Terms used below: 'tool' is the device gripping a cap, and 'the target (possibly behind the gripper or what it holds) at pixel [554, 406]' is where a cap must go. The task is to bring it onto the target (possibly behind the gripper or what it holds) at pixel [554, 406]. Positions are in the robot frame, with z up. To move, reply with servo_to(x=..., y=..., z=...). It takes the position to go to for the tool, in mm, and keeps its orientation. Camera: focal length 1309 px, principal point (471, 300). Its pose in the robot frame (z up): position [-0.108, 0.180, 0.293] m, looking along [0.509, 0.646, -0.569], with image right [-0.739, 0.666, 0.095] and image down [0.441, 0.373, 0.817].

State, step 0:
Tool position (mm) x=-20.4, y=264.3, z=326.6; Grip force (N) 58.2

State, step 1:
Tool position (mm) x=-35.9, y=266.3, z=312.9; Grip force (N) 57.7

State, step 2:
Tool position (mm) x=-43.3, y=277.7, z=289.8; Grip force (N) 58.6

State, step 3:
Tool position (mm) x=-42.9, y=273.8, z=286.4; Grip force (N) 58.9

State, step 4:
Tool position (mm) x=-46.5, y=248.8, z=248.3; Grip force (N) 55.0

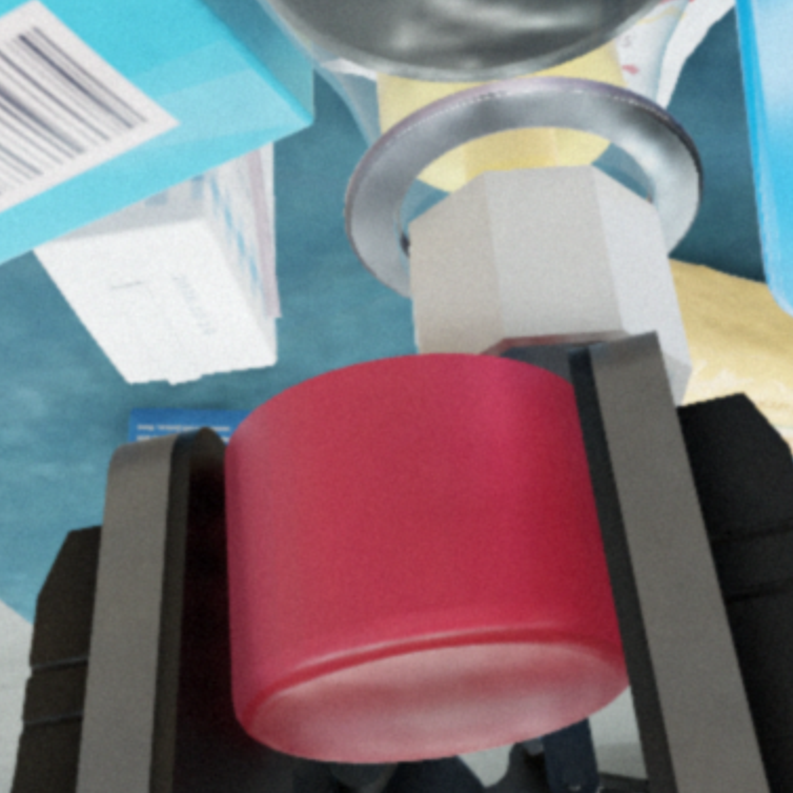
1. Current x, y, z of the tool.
x=-46.5, y=248.8, z=248.3
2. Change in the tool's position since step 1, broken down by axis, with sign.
x=-10.6, y=-17.5, z=-64.6
